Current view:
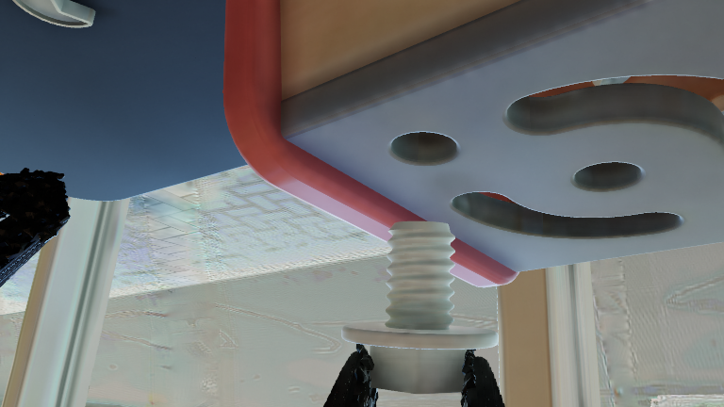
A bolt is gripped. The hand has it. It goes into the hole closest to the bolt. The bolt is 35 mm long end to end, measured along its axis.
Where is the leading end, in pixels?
x=419, y=224
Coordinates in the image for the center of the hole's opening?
x=423, y=148
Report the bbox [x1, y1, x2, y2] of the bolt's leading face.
[389, 220, 450, 226]
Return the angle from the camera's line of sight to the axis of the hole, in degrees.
63
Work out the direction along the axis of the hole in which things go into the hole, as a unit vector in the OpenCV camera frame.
[0.06, -0.92, 0.38]
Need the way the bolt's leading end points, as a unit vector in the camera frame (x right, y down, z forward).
[0.03, -0.99, 0.13]
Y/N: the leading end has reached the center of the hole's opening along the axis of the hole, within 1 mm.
No
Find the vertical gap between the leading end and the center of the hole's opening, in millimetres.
19
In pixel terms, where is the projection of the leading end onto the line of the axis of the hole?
x=422, y=224
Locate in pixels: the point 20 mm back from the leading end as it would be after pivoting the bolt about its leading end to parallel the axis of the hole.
x=417, y=311
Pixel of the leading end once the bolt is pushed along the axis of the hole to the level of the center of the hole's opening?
x=421, y=148
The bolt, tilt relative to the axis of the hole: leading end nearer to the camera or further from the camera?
Nearer
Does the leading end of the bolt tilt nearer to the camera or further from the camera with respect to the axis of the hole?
Nearer
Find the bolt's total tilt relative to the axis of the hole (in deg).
15
